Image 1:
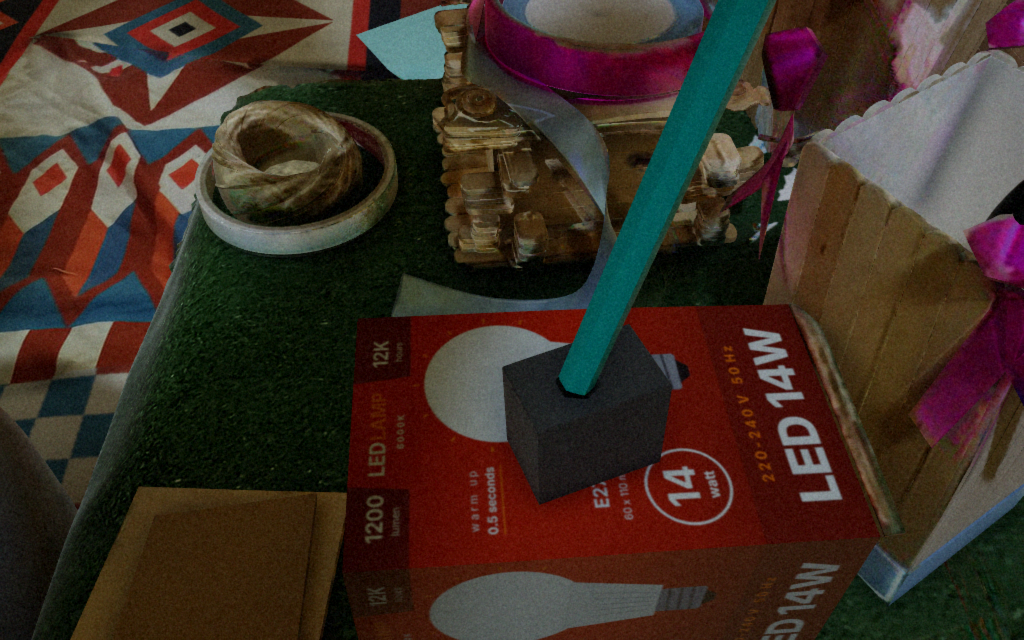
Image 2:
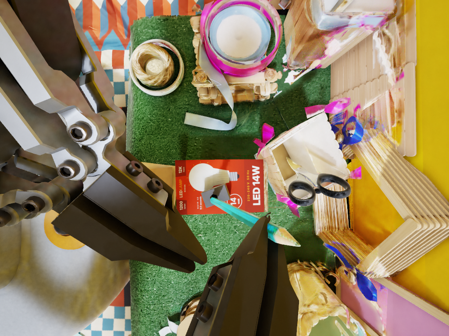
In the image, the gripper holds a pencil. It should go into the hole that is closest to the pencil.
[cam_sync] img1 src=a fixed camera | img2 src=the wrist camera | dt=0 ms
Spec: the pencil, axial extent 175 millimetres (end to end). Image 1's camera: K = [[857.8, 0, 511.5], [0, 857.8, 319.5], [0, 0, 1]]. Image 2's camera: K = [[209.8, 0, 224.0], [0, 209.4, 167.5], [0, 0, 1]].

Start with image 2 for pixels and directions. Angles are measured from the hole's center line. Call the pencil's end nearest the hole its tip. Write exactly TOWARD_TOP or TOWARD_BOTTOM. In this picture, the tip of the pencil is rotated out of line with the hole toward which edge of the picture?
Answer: TOWARD_BOTTOM

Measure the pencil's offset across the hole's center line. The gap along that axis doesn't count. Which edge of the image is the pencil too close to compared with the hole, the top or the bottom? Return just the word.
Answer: bottom

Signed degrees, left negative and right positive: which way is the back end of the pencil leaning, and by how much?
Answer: +16°

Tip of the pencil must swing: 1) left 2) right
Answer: 2

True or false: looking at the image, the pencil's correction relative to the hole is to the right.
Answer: True

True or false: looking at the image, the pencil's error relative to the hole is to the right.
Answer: False

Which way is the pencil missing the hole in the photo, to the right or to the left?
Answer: It's missing it to the left.
